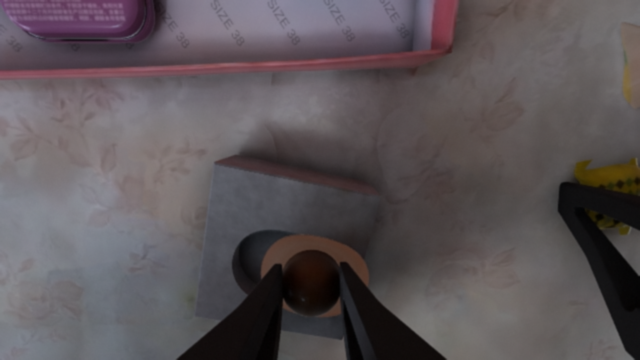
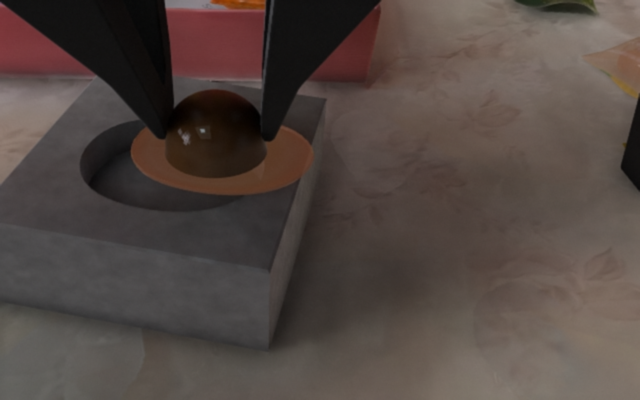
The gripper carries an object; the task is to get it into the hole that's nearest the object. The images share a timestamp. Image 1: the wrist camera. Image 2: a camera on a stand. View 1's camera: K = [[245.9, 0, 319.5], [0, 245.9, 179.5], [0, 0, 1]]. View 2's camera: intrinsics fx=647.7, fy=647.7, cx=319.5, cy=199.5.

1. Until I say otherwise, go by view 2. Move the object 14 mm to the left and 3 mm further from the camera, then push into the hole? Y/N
No. Tilt the object's back end 5° nearer to the camera, pivoting on its leading end. Then make that move, and guide it straight in.

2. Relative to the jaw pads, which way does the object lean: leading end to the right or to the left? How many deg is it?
0°
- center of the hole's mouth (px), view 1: [285, 268]
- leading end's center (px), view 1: [315, 274]
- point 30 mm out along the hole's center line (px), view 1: [276, 316]
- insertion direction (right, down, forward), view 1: [-0.03, -0.21, 0.98]
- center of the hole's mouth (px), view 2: [173, 160]
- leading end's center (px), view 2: [223, 150]
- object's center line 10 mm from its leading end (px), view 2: [222, 118]
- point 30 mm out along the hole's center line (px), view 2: [163, 64]
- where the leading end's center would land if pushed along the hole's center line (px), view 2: [224, 162]
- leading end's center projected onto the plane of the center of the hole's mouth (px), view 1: [315, 269]

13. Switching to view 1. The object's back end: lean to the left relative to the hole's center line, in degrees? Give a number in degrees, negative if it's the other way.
+1
